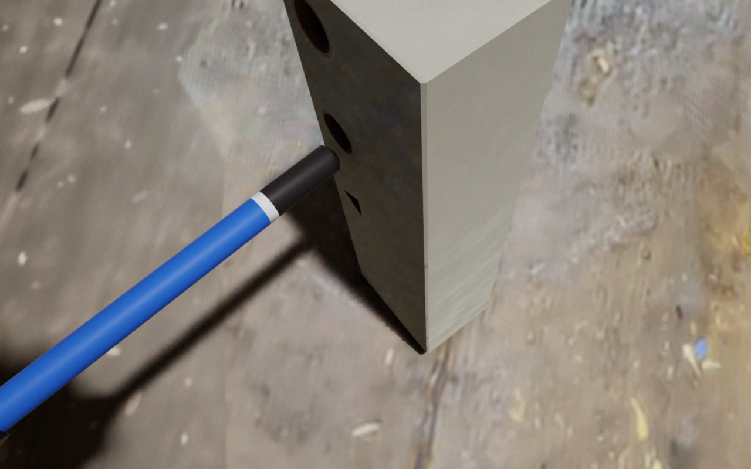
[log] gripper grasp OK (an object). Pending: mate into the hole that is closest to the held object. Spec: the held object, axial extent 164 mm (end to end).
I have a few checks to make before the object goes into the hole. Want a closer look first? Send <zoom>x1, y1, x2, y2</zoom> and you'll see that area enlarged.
<zoom>190, 80, 360, 250</zoom>
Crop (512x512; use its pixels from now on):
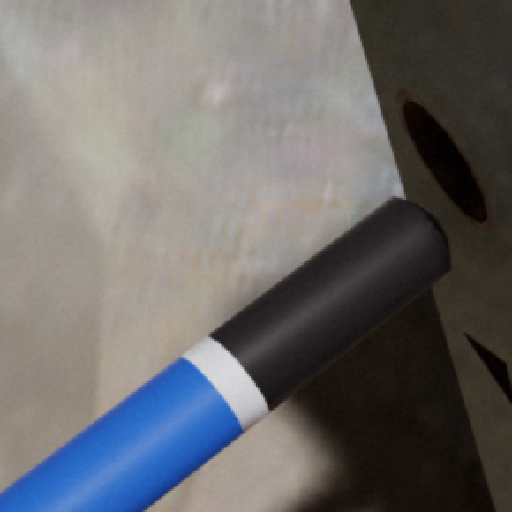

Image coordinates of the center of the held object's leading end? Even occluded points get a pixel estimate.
[433, 224]

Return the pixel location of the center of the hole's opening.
[444, 162]

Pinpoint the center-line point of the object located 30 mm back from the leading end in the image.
[131, 457]

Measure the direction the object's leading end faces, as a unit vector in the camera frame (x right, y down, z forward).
[0.72, -0.62, 0.31]

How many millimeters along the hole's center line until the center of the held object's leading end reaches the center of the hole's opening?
2.8 mm

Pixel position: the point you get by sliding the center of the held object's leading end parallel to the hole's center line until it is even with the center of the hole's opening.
[462, 205]

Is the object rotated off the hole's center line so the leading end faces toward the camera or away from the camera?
away

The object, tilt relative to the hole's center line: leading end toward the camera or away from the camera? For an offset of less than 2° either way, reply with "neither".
away

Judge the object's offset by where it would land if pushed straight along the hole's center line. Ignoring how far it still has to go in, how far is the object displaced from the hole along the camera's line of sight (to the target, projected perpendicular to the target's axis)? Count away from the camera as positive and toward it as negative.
+2.9 mm

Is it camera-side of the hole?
No.

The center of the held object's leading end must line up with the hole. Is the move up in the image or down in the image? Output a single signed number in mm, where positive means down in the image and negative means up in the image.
-3.6

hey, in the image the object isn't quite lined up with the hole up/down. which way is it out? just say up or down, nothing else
down
